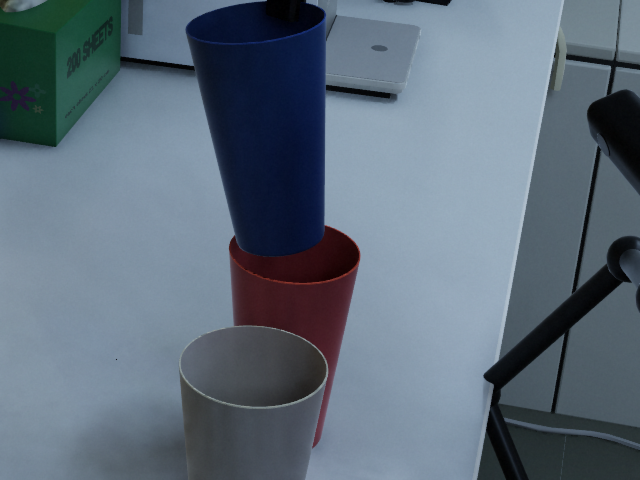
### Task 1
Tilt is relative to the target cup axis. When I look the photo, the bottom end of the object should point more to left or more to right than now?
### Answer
left

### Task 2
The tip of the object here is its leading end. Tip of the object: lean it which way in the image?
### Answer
Left

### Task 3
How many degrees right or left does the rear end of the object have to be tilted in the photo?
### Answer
9.9° right.

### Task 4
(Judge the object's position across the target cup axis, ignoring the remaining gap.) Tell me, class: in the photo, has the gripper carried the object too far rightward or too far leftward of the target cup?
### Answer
It has carried it too far leftward.

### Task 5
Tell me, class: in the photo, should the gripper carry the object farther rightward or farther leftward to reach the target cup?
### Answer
It should carry it farther rightward.

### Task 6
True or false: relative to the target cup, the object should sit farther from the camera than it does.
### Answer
True

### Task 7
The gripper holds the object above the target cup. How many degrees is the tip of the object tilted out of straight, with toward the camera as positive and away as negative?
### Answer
+4.0°

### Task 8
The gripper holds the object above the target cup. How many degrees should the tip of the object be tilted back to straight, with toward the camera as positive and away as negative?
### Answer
-4.0°
